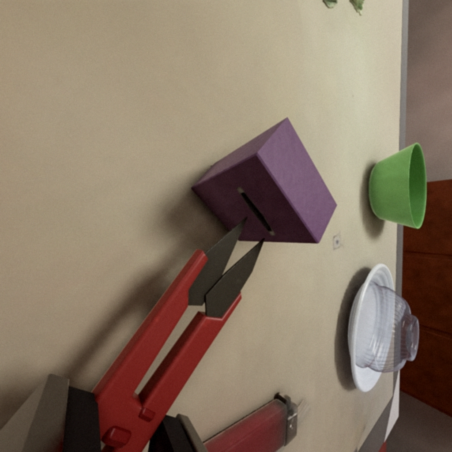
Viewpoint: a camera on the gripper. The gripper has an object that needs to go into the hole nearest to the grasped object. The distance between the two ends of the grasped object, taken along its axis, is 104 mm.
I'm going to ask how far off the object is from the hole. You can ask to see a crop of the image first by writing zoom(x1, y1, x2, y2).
zoom(110, 170, 370, 430)
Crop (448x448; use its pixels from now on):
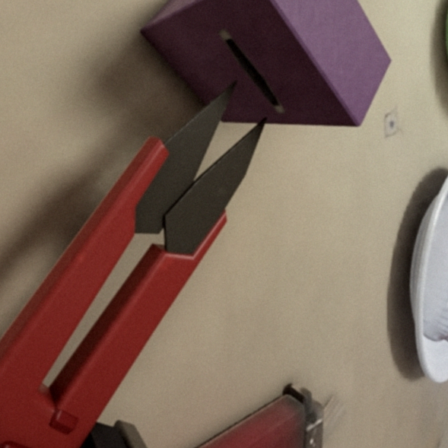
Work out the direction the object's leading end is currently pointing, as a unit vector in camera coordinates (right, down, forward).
[0.56, -0.72, 0.41]
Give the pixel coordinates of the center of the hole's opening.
(254, 74)
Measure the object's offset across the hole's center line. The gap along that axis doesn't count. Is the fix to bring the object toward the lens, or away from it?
Toward the lens, 3.5 mm.
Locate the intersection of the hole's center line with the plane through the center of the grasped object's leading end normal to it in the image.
(245, 86)
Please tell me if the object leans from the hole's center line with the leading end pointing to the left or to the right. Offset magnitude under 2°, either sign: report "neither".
neither
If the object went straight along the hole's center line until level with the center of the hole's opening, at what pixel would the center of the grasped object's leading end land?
(259, 87)
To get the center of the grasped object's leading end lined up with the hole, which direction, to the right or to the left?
left
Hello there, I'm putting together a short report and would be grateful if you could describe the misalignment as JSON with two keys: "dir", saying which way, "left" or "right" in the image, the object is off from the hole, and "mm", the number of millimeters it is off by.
{"dir": "right", "mm": 2.8}
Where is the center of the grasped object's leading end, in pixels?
(251, 99)
